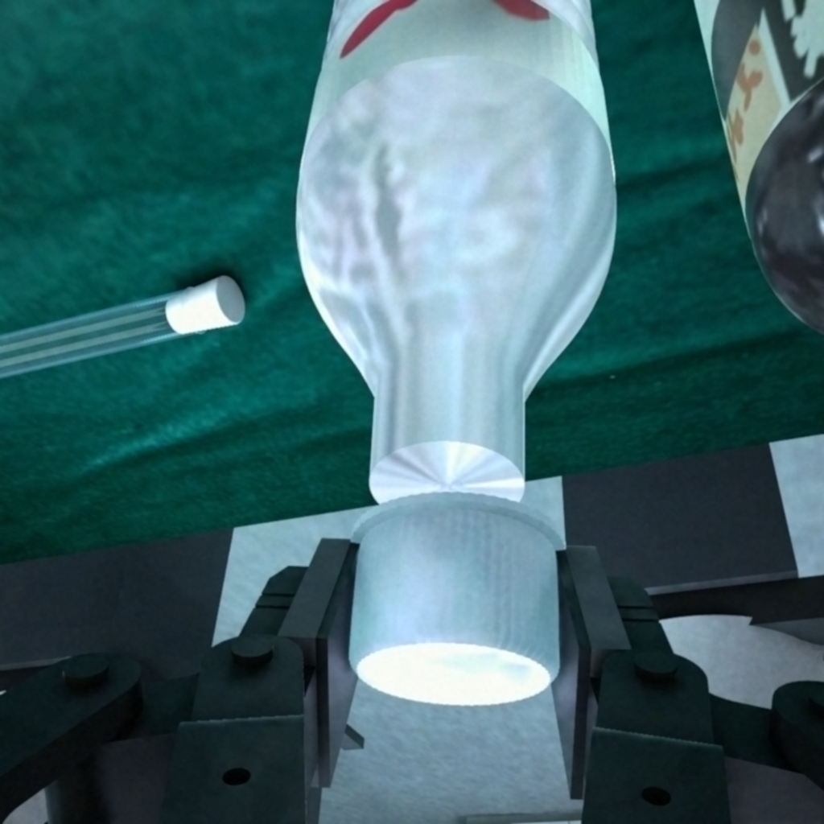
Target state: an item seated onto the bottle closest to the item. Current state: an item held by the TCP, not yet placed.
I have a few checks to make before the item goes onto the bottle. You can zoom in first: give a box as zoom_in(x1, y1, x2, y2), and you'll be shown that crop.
zoom_in(290, 380, 690, 780)
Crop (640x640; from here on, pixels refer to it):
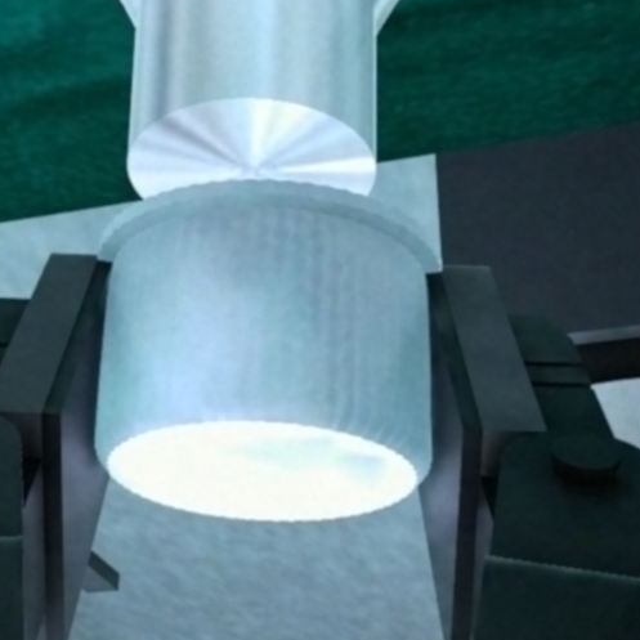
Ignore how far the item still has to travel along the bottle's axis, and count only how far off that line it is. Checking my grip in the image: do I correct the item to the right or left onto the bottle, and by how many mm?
Left, 2 mm
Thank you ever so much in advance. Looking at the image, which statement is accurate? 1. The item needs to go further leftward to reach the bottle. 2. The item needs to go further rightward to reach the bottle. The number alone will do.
1
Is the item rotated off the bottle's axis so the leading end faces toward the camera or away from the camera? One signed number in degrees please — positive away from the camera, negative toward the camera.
-4
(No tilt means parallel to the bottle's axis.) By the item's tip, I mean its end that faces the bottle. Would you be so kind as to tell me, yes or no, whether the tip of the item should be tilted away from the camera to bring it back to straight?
Yes
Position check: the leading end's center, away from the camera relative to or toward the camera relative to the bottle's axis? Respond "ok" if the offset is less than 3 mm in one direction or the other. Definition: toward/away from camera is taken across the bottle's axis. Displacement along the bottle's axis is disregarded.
ok
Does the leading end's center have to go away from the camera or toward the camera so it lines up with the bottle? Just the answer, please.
toward
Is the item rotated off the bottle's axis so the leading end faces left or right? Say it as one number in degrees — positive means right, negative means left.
1
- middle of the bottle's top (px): [251, 173]
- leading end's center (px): [268, 260]
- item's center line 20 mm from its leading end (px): [261, 454]
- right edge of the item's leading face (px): [440, 268]
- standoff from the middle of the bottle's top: 0.010 m
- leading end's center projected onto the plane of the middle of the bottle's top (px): [270, 180]
